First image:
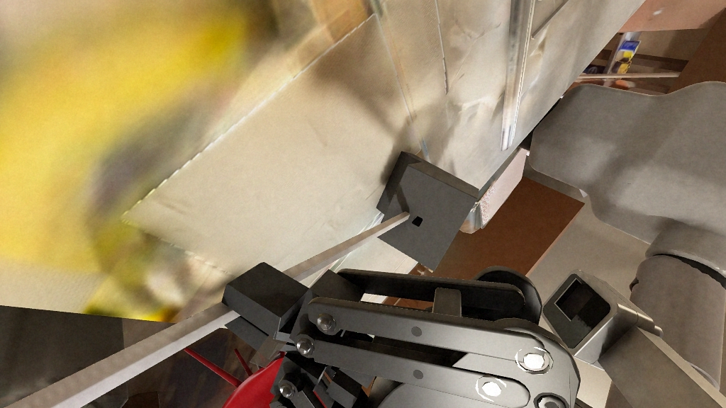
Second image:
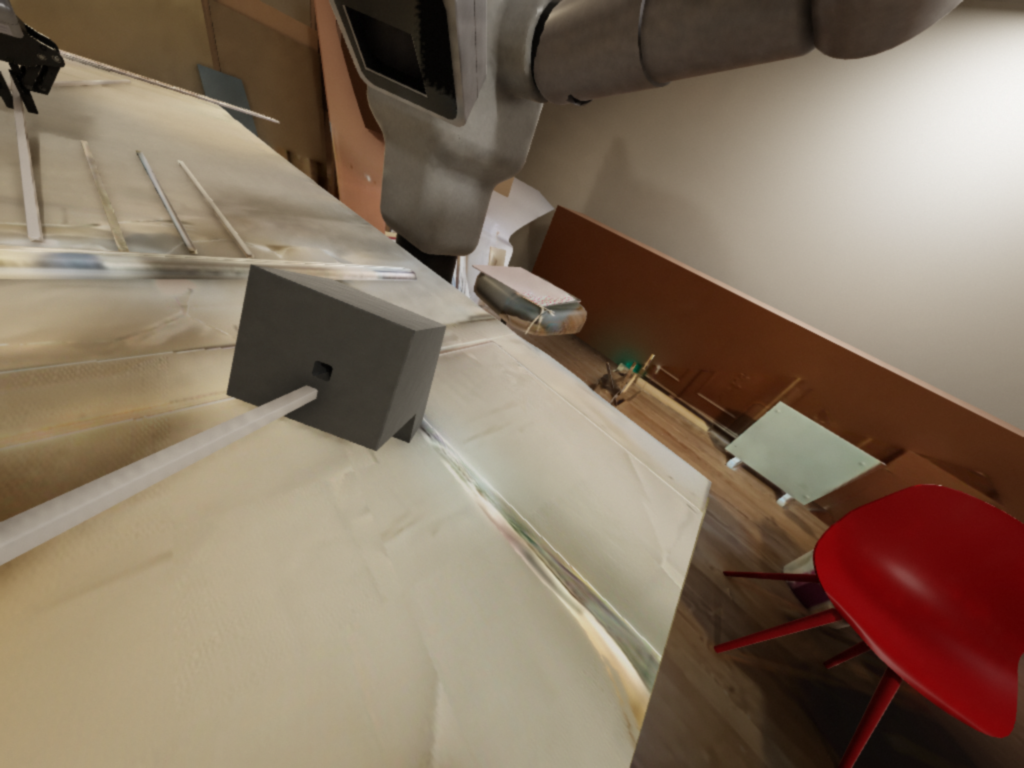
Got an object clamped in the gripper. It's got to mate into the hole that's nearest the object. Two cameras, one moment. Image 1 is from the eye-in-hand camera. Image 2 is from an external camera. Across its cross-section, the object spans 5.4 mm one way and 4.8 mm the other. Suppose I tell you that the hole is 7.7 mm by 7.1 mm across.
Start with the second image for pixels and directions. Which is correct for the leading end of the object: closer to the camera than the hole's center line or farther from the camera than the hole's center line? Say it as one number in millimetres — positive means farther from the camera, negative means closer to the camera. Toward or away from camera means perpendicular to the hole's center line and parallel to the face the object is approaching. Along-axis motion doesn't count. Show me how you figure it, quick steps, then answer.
The second image: leading end at (310, 392), hole at (322, 371)
The first image: leading end at (406, 215), hole at (417, 221)
Let g be the gap along the axis, d the offset away from the second image's camera, and s the offset downward in the second image
s ≈ 6.6 mm
In the second image it looks 6.8 mm out along the axis: 0.58 g + 0.82 d - 0.03 s = 6.8
In the first image it looks 2.7 mm out along the axis: 0.33 g - 0.54 d + 0.78 s = 2.7
Solving: g = 3.0 mm, d = 6.4 mm
So: +6.4
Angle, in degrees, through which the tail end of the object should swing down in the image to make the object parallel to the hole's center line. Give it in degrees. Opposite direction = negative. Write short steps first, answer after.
Leading end at (310, 392)
50 mm back along its center line: (175, 458)
If it were straight, that would be at (175, 442)
The difference has a component of 15.2 px down in the image
At about 4.1 px/mm, that's 15.2 / 4.1 = 3.7 mm
Its tail end leans asin(3.7 / 50) = 4° that way, so its leading end points up in the image
So: -4
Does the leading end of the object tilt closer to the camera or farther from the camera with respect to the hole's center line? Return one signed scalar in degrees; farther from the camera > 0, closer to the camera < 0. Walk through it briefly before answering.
Leading end at (310, 392)
50 mm back along its center line: (175, 458)
If it were straight, that would be at (175, 442)
The difference has a component of 8.4 px farther from the camera
At about 3.51 px/mm, that's 8.4 / 3.51 = 2.4 mm
Its tail end leans asin(2.4 / 50) = 3° that way, so its leading end points closer to the camera
So: -3
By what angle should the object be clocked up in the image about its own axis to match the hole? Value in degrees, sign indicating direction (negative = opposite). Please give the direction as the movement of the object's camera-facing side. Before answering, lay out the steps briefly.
Across its leading end, its midline runs from (304, 389) to (316, 394)
Matched to the hole, that would run from (304, 389) to (316, 394)
So it's rolled about 0°
So: 0
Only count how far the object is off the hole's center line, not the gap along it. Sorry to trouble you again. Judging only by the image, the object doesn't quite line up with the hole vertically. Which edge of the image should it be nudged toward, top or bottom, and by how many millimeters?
Top, 6.6 mm
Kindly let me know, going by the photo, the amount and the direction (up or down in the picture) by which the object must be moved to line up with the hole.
Up, 6.6 mm
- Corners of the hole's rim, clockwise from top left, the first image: (415, 214), (423, 219), (419, 227), (411, 222)
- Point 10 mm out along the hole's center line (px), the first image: (414, 224)
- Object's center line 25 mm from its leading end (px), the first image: (393, 222)
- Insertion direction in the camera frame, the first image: [0.42, -0.18, 0.89]
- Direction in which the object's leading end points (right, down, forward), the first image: [0.49, -0.15, 0.86]
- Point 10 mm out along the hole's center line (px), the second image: (305, 375)
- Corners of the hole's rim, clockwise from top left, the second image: (315, 359), (333, 366), (329, 382), (311, 375)
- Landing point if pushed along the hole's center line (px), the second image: (315, 390)
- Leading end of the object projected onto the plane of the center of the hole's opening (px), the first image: (407, 214)
